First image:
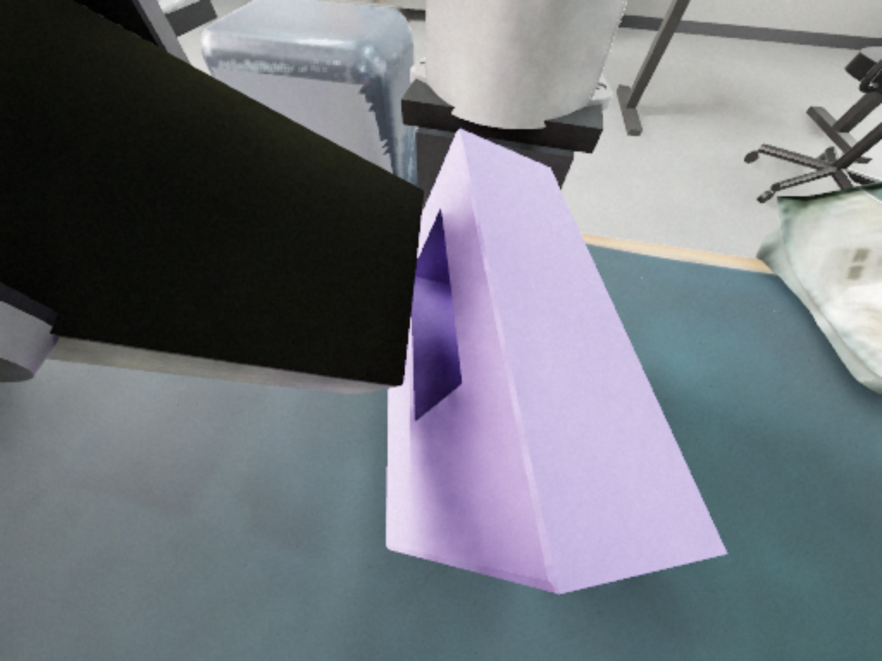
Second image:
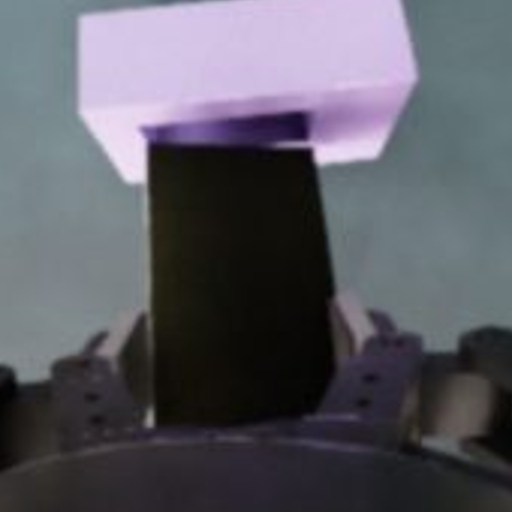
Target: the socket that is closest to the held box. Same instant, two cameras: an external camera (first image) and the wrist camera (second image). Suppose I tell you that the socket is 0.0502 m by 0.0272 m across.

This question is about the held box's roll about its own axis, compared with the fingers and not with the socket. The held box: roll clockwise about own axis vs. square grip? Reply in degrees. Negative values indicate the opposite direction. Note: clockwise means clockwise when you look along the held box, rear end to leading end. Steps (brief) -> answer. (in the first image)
Across its leading end, its midline runs from (378, 392) to (402, 218)
Square in the fingers, that would run from (389, 386) to (393, 231)
So it's rolled about 14° clockwise
Answer: 14

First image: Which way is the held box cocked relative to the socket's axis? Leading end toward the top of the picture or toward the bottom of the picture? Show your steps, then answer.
Leading end at (391, 295)
50 mm back along its center line: (115, 206)
If it were straight, that would be at (130, 247)
The difference has a component of 35.2 px toward the top of the picture
At about 5.73 px/mm, that's 35.2 / 5.73 = 6.1 mm
Its rear end leans asin(6.1 / 50) = 7° that way, so its leading end points toward the bottom of the picture
Answer: Down

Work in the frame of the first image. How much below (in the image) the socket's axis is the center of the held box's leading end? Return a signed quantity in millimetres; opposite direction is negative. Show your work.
Leading end at (391, 295), socket at (428, 311)
Gap along the axis ≈ 9.9 mm
Pushed straight in, it lands at (428, 302)
Its miss has a component of 8.3 px toward the top of the picture
Scale that way ≈ 3.85 px/mm
Offset = 8.3 / 3.85 = 2.2 mm
Answer: -2.2

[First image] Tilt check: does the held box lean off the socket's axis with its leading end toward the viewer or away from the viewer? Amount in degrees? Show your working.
If it were straight, the held box would be seen about 79° from end-on
It's seen about 71° from end-on
Its rear end leans 79 - 71 = 8° toward the viewer, so its leading end points away from the viewer
Answer: 8° away

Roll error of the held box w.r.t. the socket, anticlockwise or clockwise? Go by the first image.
Clockwise

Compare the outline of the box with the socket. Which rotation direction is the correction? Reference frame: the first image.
Counterclockwise
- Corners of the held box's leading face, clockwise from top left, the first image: (425, 190), (403, 386), (359, 396), (384, 240)
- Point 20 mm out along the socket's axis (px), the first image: (348, 297)
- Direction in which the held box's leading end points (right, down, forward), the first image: [0.83, 0.24, 0.50]
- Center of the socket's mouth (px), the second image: (228, 134)
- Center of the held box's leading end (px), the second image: (224, 165)
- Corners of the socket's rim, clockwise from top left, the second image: (138, 126), (315, 109), (309, 140), (152, 156)
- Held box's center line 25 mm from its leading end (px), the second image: (230, 245)
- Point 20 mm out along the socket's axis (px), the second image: (234, 198)
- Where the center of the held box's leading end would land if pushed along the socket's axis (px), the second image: (221, 134)

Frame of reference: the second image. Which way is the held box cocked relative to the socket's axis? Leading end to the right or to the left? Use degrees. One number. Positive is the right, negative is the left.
1

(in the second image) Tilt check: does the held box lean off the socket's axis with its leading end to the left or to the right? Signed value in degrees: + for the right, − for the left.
1

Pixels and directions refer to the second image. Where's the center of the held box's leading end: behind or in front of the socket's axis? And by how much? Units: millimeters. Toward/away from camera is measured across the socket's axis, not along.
0.7 mm in front
